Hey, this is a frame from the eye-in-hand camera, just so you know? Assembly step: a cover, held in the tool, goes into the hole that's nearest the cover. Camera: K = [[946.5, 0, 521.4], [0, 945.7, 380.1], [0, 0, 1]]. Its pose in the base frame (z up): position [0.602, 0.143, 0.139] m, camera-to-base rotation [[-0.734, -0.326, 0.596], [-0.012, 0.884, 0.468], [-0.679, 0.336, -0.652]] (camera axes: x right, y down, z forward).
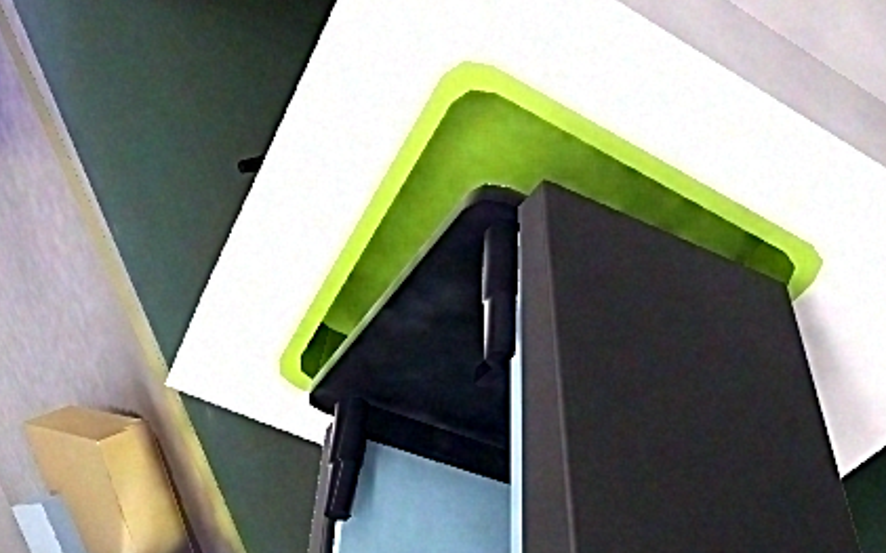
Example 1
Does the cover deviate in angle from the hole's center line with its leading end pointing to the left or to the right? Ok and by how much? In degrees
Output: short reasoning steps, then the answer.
Leading end at (531, 354)
10 mm back along its center line: (529, 427)
If it were straight, that would be at (528, 417)
The difference has a component of 1.6 px to the right
At about 9.0 px/mm, that's 1.6 / 9.0 = 0.2 mm
Its tail end leans asin(0.2 / 10) = 1° that way, so its leading end points to the left
Answer: left, 1°
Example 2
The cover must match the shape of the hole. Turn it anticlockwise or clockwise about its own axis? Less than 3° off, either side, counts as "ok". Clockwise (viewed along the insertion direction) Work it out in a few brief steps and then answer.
Across its leading end, its midline runs from (379, 295) to (662, 405)
Matched to the hole, that would run from (376, 298) to (666, 403)
So it's rolled about 2° clockwise
Answer: ok
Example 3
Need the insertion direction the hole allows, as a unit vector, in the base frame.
[0.62, -0.31, -0.72]
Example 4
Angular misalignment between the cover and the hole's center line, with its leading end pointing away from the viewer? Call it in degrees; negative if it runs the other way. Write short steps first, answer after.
Leading end at (531, 354)
10 mm back along its center line: (529, 427)
If it were straight, that would be at (528, 417)
The difference has a component of 10.7 px away from the viewer
At about 5.99 px/mm, that's 10.7 / 5.99 = 1.8 mm
Its tail end leans asin(1.8 / 10) = 10° that way, so its leading end points toward the viewer
Answer: -10
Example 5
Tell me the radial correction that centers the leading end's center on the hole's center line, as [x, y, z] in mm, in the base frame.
[0.1, 0.1, 0.1]
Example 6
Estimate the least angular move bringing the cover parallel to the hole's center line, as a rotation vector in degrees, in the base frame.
[8, 1, 7]
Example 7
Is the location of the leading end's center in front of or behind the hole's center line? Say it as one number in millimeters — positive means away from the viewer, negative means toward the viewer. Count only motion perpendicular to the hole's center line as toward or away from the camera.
-0.1
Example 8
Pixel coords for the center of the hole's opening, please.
(531, 322)
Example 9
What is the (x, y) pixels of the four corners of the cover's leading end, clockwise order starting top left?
(481, 169), (790, 317), (563, 474), (303, 387)
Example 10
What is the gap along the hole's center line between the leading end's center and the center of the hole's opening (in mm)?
5.7 mm
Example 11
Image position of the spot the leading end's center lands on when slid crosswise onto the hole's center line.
(530, 355)
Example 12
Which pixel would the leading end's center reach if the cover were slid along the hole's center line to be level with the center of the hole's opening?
(533, 322)
